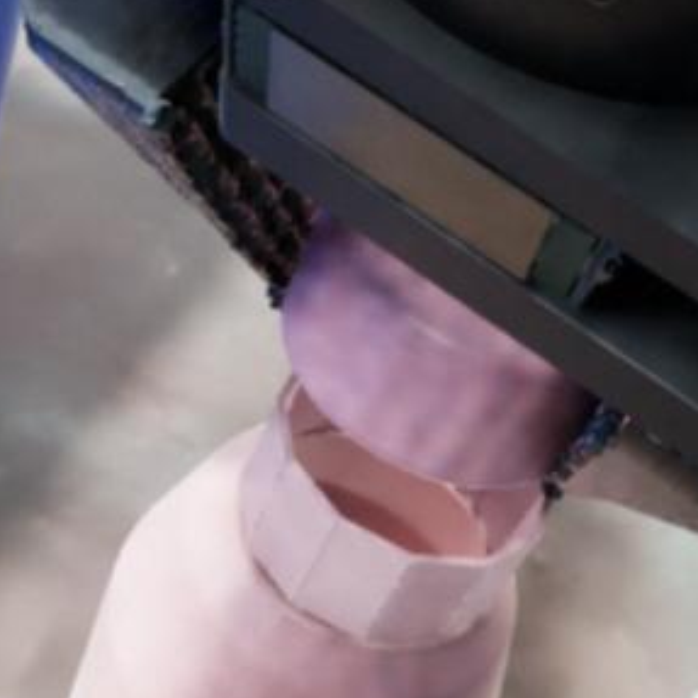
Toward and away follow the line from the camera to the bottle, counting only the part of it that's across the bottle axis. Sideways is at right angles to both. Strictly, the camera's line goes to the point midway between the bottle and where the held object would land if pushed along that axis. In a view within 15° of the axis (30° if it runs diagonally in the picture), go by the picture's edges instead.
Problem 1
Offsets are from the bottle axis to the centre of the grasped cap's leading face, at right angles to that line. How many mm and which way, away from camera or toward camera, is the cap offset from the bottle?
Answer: 11.6 mm away from the camera.
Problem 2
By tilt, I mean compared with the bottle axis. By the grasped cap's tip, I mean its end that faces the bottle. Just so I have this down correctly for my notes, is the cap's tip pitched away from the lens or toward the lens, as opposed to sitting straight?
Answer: Toward
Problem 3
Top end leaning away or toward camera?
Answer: away
